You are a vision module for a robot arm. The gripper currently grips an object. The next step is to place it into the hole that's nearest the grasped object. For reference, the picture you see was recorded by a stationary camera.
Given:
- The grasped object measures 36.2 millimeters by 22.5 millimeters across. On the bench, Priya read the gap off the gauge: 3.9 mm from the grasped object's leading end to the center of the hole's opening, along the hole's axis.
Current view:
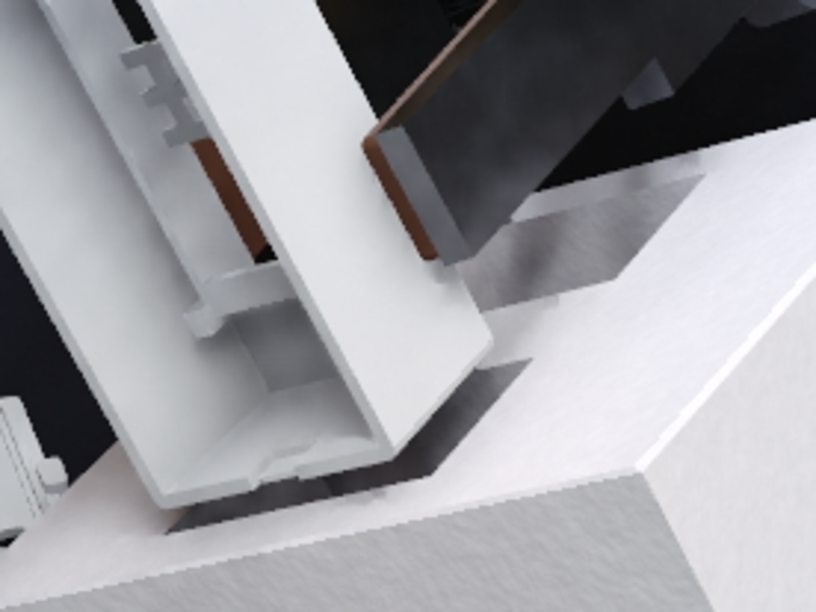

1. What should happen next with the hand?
Turn the object 2° counterclockwise, as seen from its tail end. Move the object 1.1 mm right and 4.4 mm away from the camera. Then slide it straight in.
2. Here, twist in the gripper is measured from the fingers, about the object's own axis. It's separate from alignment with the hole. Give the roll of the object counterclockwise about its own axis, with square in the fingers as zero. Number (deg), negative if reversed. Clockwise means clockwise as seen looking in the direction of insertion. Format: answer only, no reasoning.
-9
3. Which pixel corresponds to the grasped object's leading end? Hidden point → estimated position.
(332, 430)
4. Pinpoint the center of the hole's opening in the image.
(352, 445)
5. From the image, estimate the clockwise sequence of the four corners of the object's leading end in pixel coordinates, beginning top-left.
(159, 510), (270, 405), (508, 349), (399, 458)
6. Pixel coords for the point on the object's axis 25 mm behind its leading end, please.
(224, 232)
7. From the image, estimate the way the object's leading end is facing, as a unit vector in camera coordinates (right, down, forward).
[0.45, 0.83, 0.31]
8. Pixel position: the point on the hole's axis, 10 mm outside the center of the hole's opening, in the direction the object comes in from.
(310, 367)
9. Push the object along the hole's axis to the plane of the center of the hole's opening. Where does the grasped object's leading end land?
(349, 461)
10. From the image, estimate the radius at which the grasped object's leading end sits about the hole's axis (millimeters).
4.6
